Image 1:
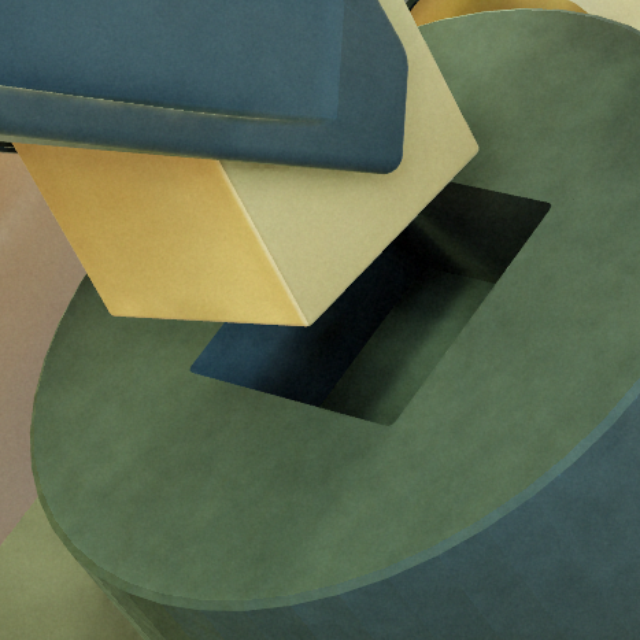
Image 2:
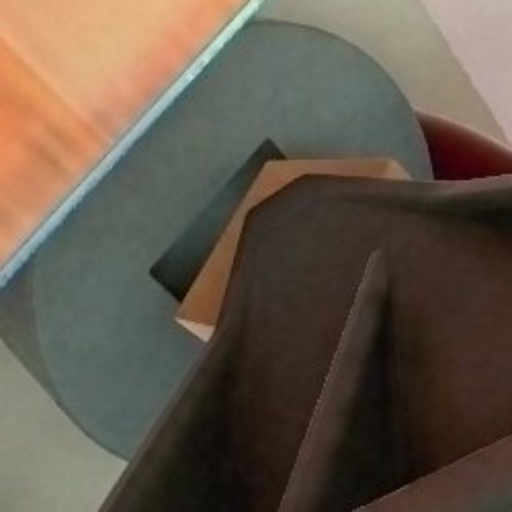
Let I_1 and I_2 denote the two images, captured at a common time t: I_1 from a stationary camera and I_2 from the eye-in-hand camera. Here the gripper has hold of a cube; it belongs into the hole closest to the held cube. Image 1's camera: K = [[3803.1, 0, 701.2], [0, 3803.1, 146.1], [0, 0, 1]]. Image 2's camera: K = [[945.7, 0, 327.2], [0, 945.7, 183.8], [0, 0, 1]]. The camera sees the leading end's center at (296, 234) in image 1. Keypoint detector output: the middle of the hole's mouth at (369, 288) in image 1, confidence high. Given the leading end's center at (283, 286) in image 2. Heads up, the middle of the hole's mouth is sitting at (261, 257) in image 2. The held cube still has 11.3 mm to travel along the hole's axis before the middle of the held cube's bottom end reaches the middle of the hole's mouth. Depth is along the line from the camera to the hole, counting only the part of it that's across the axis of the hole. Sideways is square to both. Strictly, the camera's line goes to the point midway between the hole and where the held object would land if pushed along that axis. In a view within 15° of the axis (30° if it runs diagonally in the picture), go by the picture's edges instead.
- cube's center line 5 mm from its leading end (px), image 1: (274, 194)
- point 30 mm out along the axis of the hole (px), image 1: (227, 91)
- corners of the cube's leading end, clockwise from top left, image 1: (109, 318), (282, 147), (483, 149), (310, 329)
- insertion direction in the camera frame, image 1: [0.41, 0.67, 0.62]
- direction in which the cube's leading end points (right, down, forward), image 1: [0.38, 0.81, 0.45]
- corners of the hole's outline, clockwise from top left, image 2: (268, 136), (358, 245), (254, 372), (147, 272)
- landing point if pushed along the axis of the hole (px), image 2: (247, 266)
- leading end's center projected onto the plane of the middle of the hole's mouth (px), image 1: (348, 305)
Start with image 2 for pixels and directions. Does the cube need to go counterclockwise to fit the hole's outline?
No
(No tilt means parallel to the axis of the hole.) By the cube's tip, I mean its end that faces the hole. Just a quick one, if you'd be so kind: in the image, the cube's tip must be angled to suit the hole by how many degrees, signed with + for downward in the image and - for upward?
-12°
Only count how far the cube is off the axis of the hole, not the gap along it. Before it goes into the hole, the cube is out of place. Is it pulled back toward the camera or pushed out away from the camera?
Pulled back
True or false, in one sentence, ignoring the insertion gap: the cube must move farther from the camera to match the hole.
True, it must move farther from the camera.
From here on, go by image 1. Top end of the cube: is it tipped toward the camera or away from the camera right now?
away
